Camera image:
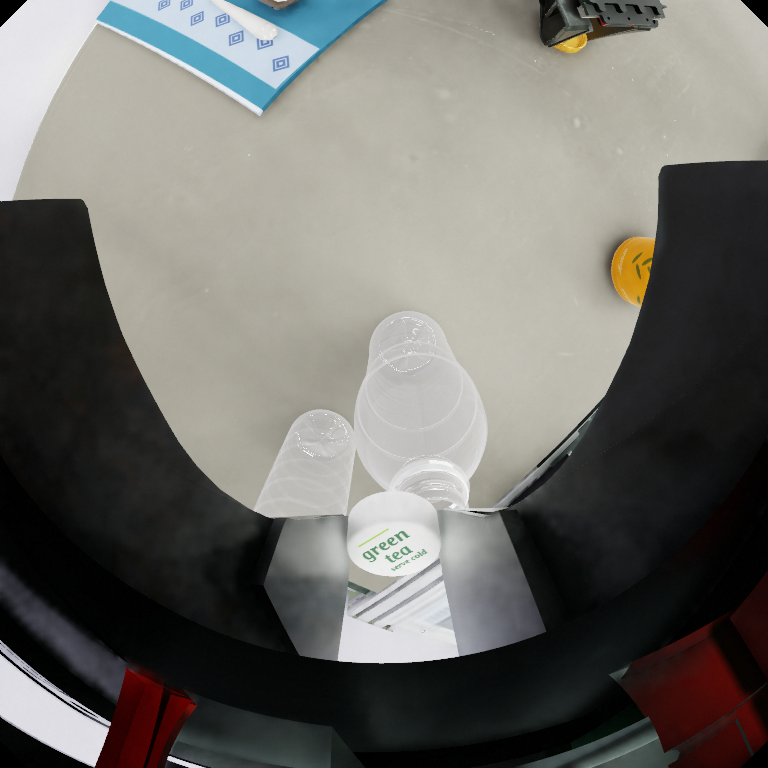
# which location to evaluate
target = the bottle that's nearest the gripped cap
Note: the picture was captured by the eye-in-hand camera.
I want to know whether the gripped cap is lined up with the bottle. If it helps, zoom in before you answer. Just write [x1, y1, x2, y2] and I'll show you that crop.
[230, 370, 520, 660]
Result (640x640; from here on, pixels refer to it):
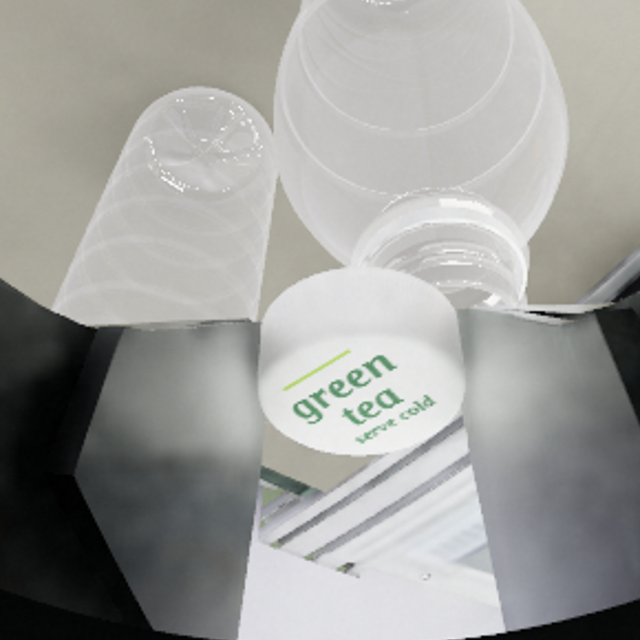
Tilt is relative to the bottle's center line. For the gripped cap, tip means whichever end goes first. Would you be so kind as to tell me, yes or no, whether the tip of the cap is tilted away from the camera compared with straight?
No
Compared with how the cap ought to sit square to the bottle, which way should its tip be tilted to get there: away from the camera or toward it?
Away from the camera
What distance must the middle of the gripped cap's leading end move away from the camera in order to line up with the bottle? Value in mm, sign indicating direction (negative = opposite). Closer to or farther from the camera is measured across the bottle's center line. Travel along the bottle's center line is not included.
6.2
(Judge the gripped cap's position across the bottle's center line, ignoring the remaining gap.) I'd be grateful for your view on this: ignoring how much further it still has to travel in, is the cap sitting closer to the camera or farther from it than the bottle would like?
closer
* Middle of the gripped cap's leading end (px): [359, 338]
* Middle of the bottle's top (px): [448, 336]
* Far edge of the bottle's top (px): [449, 385]
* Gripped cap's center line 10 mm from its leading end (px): [361, 388]
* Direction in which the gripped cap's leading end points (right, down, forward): [-0.01, -0.42, 0.91]
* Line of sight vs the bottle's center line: 46°
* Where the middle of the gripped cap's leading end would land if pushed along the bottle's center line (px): [359, 316]
